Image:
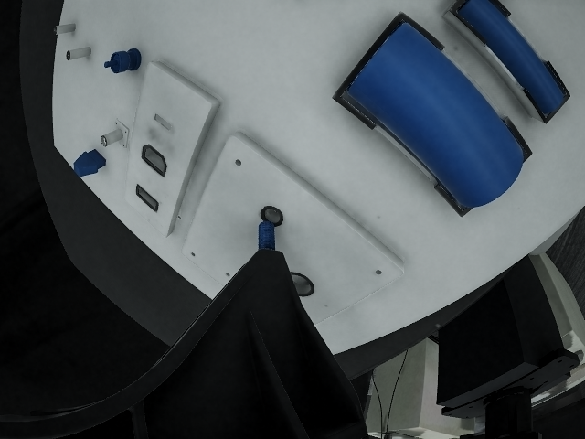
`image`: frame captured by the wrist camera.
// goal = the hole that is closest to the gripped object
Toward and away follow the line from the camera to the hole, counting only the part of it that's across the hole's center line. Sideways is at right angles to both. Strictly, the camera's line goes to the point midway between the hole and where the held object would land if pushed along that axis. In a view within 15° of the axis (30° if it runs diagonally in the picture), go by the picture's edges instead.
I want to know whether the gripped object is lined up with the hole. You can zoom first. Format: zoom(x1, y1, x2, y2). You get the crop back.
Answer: zoom(220, 190, 320, 290)
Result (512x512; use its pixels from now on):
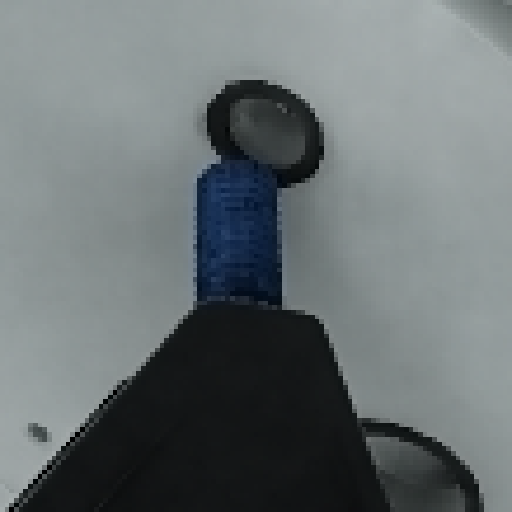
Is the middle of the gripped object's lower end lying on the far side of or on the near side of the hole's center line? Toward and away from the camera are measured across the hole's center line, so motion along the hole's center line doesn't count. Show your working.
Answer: Leading end at [237, 183], hole at [264, 135]
Gap along the axis ≈ 3.3 mm
Pushed straight in, it lands at [250, 165]
Its miss has a component of 32.5 px to the far side
Scale that way ≈ 7.39 px/mm
Offset = 32.5 / 7.39 = 4.4 mm
Final answer: far side
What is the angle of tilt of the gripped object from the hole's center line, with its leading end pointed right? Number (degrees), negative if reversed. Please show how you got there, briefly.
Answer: Leading end at [237, 183]
10 mm back along its center line: [234, 263]
If it were straight, that would be at [193, 241]
The difference has a component of 46.3 px right
At about 10.56 px/mm, that's 46.3 / 10.56 = 4.4 mm
Its back end leans asin(4.4 / 10) = 26° that way, so its leading end points left
Final answer: -26
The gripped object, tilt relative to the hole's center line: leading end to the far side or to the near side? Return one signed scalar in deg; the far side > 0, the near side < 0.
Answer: 0
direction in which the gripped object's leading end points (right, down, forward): [-0.04, -0.75, 0.66]
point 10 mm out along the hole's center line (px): [222, 190]
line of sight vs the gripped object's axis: 50°
